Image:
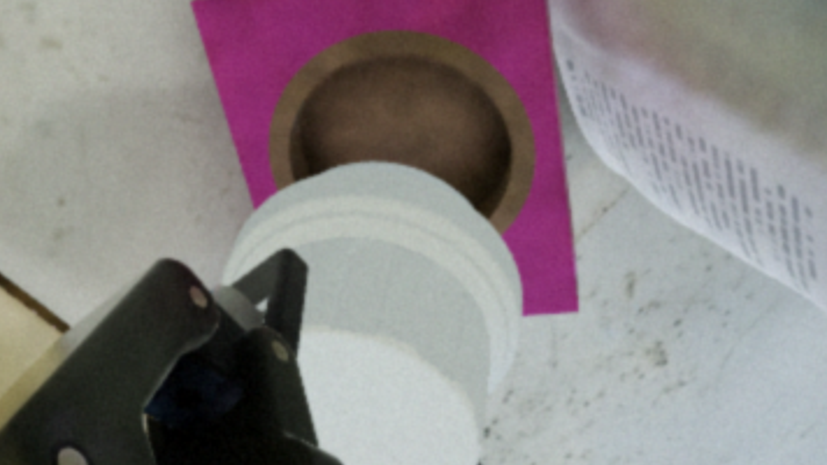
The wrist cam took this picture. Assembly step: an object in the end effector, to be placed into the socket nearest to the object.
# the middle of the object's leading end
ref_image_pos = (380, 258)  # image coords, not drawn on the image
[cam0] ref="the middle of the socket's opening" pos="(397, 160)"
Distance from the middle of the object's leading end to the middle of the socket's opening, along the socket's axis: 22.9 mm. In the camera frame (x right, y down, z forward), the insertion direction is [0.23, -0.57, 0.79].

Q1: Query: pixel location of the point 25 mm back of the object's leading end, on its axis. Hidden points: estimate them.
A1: (366, 317)

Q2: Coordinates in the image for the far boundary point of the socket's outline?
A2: (372, 250)

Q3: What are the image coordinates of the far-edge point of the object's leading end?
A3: (357, 337)

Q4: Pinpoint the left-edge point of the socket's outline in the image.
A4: (290, 132)

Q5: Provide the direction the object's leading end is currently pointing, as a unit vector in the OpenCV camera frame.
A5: [0.22, -0.60, 0.77]

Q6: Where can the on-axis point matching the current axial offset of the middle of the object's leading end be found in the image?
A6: (385, 201)

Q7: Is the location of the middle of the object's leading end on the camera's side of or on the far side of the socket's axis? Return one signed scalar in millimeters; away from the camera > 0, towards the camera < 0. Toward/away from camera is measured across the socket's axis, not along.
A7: 16.8

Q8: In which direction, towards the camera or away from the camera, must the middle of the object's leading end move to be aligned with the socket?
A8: Towards

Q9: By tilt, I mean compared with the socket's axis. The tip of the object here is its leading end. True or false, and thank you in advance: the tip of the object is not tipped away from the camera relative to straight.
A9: True

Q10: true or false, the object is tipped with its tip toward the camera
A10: true

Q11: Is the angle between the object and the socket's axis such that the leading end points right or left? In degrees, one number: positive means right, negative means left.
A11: -1.5
